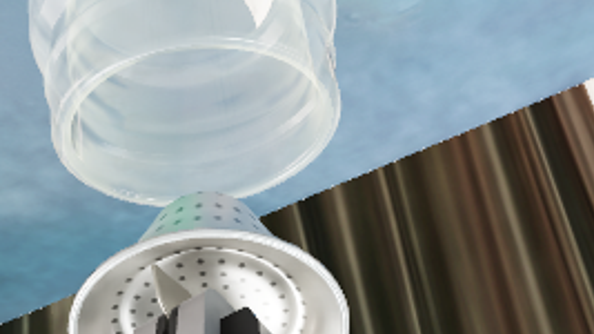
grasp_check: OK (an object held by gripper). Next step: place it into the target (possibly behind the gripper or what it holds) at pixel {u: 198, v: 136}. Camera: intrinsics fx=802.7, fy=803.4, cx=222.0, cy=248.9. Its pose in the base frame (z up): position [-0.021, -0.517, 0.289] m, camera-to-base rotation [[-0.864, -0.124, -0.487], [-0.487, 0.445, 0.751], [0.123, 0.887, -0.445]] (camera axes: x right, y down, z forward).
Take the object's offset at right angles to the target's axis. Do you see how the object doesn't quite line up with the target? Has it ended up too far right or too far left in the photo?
It's ended up too far left.
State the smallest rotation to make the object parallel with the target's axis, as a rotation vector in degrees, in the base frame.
[-17, -15, 0]
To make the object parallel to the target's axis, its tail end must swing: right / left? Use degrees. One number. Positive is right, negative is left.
3
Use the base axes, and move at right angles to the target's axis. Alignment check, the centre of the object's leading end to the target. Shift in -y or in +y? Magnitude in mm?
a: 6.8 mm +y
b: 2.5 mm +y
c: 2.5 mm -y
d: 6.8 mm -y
d
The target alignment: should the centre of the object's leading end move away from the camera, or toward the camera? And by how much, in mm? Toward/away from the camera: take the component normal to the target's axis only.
Toward, 7.4 mm
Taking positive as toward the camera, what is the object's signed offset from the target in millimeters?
-7.4 mm
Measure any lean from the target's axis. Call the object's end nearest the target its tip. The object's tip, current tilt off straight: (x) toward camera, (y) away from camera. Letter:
y
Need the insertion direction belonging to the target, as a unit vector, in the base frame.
[0.00, 0.00, -1.00]
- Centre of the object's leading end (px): (206, 233)
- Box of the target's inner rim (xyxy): [69, 50, 324, 201]
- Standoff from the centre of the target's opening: 17.2 mm
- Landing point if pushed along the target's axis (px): (196, 158)
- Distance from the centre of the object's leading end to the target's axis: 7.4 mm
